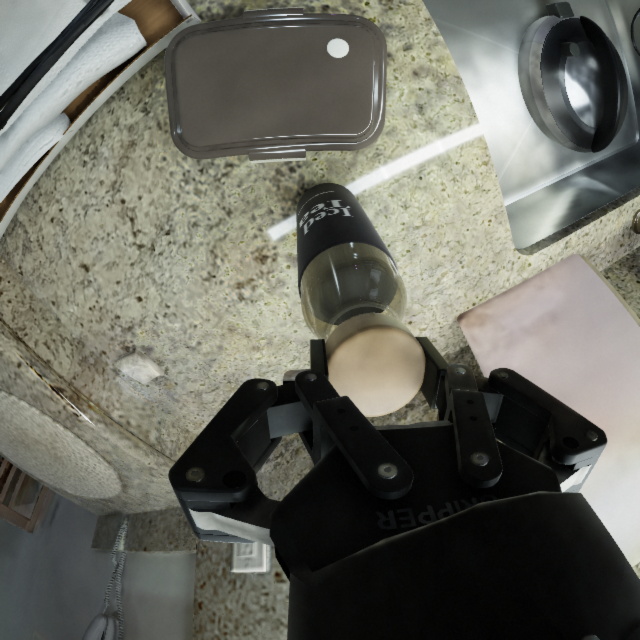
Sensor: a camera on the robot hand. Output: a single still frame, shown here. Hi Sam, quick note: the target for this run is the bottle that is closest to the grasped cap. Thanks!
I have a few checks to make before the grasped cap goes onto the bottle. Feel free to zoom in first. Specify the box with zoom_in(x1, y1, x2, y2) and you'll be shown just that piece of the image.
zoom_in(300, 280, 440, 420)
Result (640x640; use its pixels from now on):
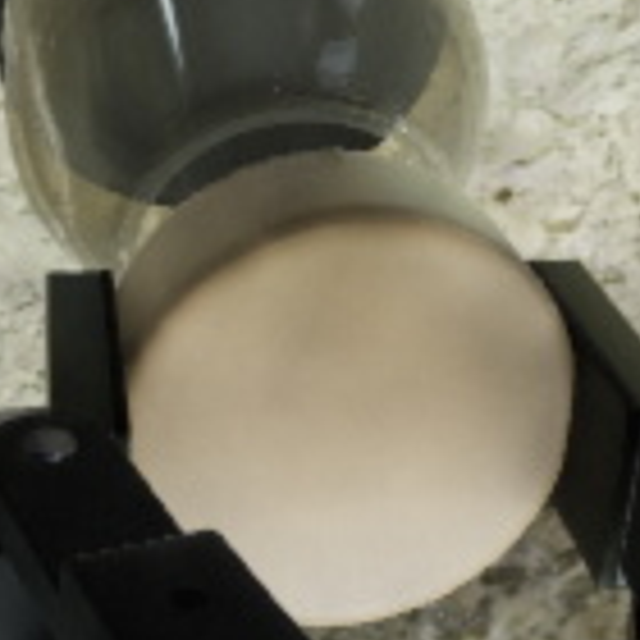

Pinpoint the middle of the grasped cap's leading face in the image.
[316, 349]

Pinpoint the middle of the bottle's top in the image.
[288, 246]

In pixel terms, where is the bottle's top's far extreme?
[319, 361]

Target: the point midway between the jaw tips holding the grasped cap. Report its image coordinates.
[310, 333]

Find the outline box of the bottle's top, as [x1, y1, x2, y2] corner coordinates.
[122, 108, 452, 366]

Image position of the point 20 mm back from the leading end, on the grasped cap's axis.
[349, 435]

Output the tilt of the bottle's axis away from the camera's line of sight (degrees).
41.0°

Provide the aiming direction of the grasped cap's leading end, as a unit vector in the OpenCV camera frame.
[-0.04, -0.34, 0.94]

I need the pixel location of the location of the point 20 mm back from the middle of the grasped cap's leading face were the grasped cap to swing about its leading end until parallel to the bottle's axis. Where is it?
[351, 478]

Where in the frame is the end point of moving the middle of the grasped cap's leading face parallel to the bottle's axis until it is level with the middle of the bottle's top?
[293, 261]

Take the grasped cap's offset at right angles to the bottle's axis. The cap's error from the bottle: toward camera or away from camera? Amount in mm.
Away from camera, 2.6 mm.

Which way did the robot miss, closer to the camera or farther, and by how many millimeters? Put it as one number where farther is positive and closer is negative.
+2.6 mm

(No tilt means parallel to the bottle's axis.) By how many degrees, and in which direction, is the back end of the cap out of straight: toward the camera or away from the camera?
16.7°, toward the camera

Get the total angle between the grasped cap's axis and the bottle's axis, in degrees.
17.0°
